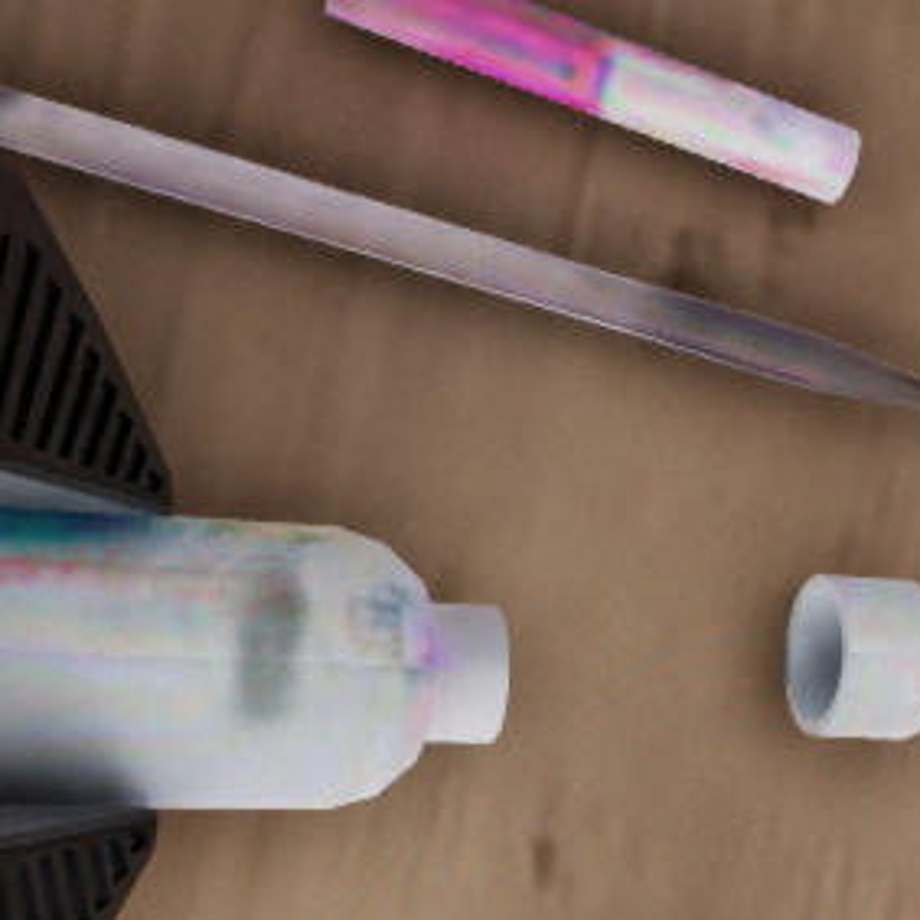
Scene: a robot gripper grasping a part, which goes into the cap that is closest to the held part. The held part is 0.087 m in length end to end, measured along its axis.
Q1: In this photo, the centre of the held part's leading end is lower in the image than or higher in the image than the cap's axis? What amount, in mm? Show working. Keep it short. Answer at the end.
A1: Leading end at (490, 674), cap at (815, 654)
Gap along the axis ≈ 41.4 mm
Pushed straight in, it lands at (826, 691)
Its miss has a component of 35.7 px toward the bottom of the picture
Scale that way ≈ 8.21 px/mm
Offset = 35.7 / 8.21 = 4.3 mm
So: 4.3 mm lower
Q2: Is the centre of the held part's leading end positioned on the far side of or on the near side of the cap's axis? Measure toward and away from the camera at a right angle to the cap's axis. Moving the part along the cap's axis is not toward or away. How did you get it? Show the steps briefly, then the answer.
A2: Leading end at (490, 674), cap at (815, 654)
Gap along the axis ≈ 41.4 mm
Pushed straight in, it lands at (826, 691)
Its miss has a component of 13.2 px to the near side
Scale that way ≈ 3.23 px/mm
Offset = 13.2 / 3.23 = 4.1 mm
So: near side
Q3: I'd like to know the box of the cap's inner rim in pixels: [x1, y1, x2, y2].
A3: [789, 587, 843, 723]
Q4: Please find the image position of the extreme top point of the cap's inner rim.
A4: (819, 585)
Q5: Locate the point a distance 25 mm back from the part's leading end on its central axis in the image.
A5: (265, 665)
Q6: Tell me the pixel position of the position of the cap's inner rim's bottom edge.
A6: (811, 723)
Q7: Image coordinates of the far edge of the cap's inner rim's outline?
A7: (789, 653)
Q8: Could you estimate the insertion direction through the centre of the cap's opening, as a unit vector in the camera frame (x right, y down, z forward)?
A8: [0.93, 0.05, 0.36]
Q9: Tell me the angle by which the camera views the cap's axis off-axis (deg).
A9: 67
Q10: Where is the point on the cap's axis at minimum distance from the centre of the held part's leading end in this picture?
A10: (484, 635)
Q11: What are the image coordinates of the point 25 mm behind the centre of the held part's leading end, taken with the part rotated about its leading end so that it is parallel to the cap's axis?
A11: (265, 663)
